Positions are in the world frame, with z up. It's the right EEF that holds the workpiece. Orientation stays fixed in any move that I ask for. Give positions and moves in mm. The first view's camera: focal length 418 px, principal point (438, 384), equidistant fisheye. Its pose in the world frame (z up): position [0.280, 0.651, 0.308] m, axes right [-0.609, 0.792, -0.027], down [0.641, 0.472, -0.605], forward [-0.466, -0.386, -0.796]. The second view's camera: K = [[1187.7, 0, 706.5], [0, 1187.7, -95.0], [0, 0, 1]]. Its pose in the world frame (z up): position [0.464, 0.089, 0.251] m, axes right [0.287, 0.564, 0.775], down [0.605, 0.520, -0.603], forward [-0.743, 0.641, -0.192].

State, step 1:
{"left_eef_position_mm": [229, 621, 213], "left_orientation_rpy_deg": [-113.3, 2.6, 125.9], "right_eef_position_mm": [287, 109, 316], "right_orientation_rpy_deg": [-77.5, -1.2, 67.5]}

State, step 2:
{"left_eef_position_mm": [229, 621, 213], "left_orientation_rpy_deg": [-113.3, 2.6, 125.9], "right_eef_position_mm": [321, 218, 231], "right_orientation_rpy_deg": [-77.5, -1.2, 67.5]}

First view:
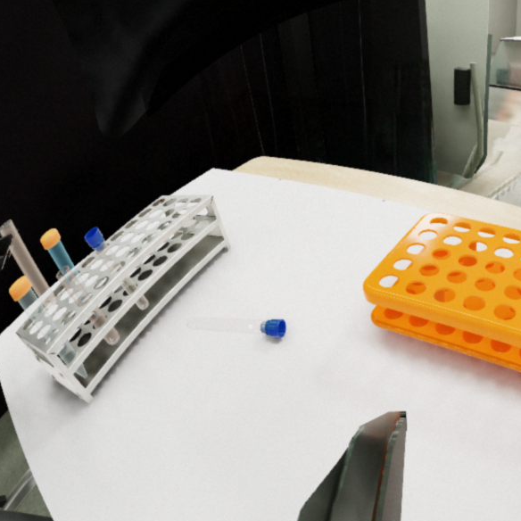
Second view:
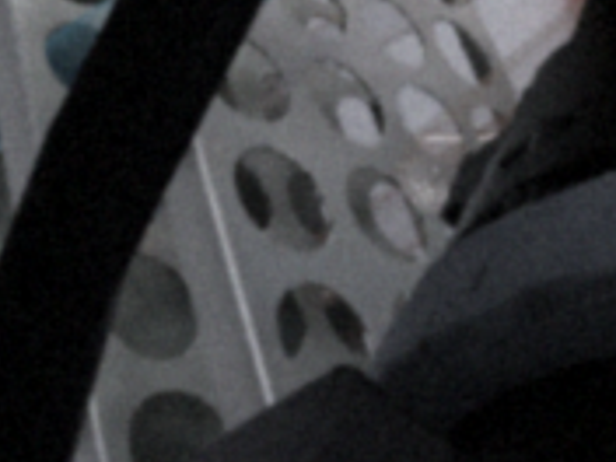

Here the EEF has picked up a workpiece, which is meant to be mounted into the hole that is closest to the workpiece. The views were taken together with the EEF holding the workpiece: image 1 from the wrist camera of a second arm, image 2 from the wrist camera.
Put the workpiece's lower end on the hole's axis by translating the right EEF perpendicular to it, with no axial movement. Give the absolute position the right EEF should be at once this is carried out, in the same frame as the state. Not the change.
[325, 215, 231]

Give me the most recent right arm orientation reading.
[-77.5, -1.2, 67.5]

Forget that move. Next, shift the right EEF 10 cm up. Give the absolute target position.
[321, 218, 331]
